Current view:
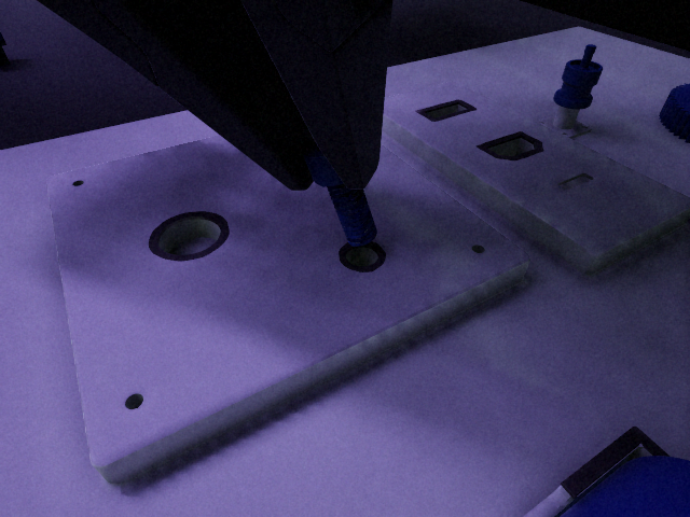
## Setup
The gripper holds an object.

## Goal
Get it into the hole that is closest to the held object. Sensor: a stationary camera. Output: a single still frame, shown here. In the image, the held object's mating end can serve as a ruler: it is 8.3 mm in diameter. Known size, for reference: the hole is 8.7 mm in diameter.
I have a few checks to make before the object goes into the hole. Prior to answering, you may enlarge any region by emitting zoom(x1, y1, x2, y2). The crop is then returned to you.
zoom(280, 160, 410, 290)
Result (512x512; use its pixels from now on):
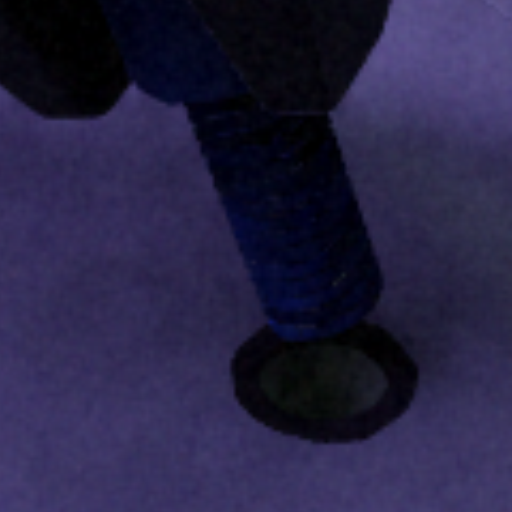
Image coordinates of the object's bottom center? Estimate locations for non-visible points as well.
(325, 300)
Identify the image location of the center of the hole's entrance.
(323, 375)
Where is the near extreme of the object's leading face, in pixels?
(323, 339)
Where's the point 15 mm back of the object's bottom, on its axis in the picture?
(258, 115)
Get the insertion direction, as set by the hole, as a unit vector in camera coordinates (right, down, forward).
[0.00, 0.74, 0.68]
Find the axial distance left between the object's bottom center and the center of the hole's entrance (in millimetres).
4 mm
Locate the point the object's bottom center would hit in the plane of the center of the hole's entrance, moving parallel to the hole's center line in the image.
(323, 348)
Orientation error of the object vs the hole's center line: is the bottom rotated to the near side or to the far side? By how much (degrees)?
Near side, 1.4°
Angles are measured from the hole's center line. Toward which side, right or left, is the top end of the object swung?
left
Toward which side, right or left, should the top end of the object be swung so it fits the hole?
right
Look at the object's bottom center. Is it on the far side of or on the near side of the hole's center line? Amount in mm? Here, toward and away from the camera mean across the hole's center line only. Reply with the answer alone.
Far side, 3 mm
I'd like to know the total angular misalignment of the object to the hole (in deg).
17.6°
